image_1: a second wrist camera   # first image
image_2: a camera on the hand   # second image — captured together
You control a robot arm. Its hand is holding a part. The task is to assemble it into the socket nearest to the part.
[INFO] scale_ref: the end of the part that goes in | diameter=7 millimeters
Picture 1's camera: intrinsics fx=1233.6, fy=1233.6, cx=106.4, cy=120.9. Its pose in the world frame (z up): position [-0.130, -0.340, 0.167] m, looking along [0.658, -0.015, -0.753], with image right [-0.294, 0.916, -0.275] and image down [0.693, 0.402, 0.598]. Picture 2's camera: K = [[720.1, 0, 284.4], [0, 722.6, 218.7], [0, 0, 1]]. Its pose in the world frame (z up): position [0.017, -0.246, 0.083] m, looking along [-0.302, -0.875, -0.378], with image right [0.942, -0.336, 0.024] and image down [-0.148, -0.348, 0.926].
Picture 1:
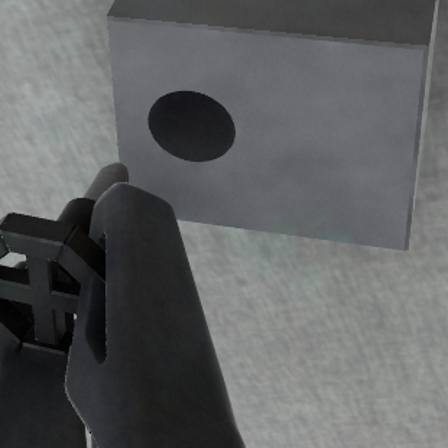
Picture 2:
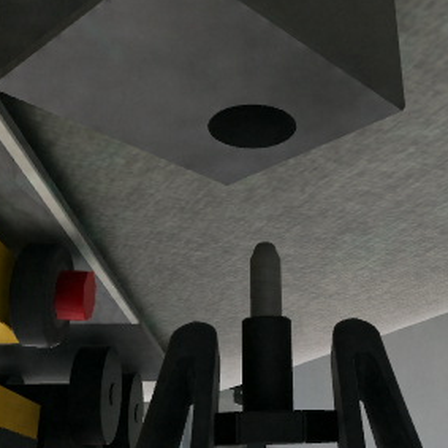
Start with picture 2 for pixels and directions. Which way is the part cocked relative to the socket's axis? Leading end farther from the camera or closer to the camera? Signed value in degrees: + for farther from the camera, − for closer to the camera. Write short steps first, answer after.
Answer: If it were straight, the part would be seen about 70° from end-on
It's seen about 75° from end-on
Its back end leans 75 - 70 = 5° farther from the camera, so its leading end points closer to the camera
So: -5

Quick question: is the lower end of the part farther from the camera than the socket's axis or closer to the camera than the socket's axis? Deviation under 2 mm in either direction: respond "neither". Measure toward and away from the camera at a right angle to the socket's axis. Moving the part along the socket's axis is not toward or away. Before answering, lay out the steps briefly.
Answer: Picture 2: leading end at (265, 243), socket at (252, 127)
Picture 1: leading end at (119, 169), socket at (191, 127)
Let g be the gap along the axis, d the offset away from picture 2's camera, and s the offset to the right in picture 2
s ≈ 1.7 mm
In picture 2 it looks 16.7 mm out along the axis: 0.87 g + 0.49 d = 16.7
In picture 1 it looks -7.0 mm across the axis (right is positive): -0.9 d - 0.43 s = -7.0
Solving: g = 15.3 mm, d = 7.0 mm
So: Farther

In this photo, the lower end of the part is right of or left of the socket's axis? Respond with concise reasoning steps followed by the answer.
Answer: Leading end at (265, 243), socket at (252, 127)
Gap along the axis ≈ 15.3 mm
Pushed straight in, it lands at (263, 150)
Its miss has a component of 11.2 px right
Scale that way ≈ 6.7 px/mm
Offset = 11.2 / 6.7 = 1.7 mm
So: Right

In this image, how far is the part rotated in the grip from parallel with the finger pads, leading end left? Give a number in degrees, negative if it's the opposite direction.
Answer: 0

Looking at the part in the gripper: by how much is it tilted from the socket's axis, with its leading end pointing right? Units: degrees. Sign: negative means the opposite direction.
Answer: 0
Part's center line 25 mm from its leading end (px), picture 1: (47, 289)
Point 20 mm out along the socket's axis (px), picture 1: (157, 218)
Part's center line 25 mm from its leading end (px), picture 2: (268, 422)
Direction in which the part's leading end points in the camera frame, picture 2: [-0.03, -0.96, 0.28]
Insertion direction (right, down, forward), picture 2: [-0.02, -0.93, 0.38]
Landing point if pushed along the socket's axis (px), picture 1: (148, 102)
